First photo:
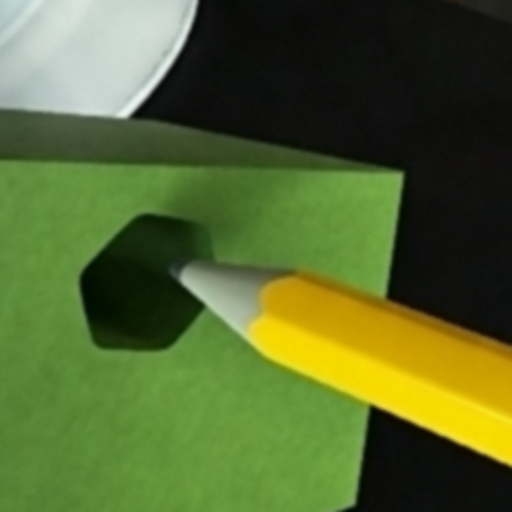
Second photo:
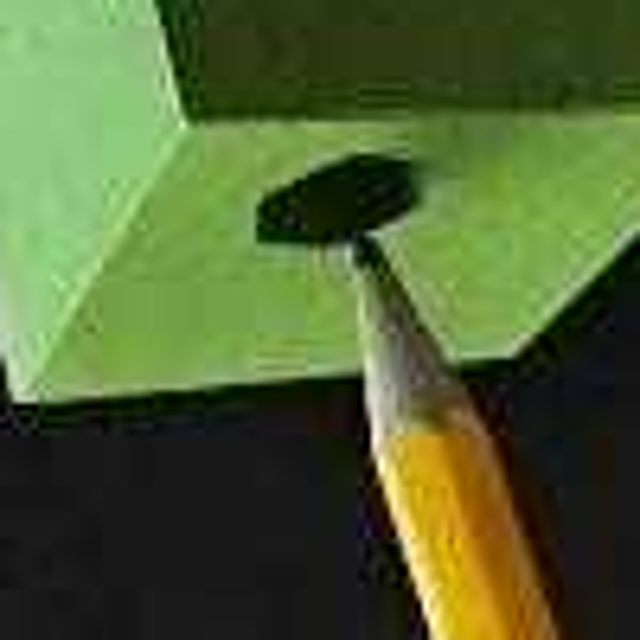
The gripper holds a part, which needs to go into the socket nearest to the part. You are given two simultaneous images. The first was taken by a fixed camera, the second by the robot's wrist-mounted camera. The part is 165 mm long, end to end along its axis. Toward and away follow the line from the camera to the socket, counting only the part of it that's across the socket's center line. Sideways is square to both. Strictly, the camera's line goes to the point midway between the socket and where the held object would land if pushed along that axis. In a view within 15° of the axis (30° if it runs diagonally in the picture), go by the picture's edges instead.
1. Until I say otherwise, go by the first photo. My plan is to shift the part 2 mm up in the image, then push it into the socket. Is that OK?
Not yet. That move goes the wrong way. Swing the part's back end 3° up in the image and 5° closer to the camera, pivoting on its leading end. Shift the part 2 mm down in the image. Then push it straight in.
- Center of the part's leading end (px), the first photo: (175, 266)
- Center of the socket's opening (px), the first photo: (153, 283)
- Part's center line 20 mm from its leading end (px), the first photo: (338, 333)
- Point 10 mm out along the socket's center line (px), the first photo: (222, 307)
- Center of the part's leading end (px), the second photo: (362, 237)
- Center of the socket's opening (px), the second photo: (343, 203)
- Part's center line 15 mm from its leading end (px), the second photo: (430, 443)
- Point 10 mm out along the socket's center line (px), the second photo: (383, 331)
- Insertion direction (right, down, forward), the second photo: [-0.30, -0.85, 0.43]
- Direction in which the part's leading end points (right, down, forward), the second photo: [-0.32, -0.89, 0.34]
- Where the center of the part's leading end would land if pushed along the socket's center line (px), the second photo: (346, 185)
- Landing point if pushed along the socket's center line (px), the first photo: (148, 257)
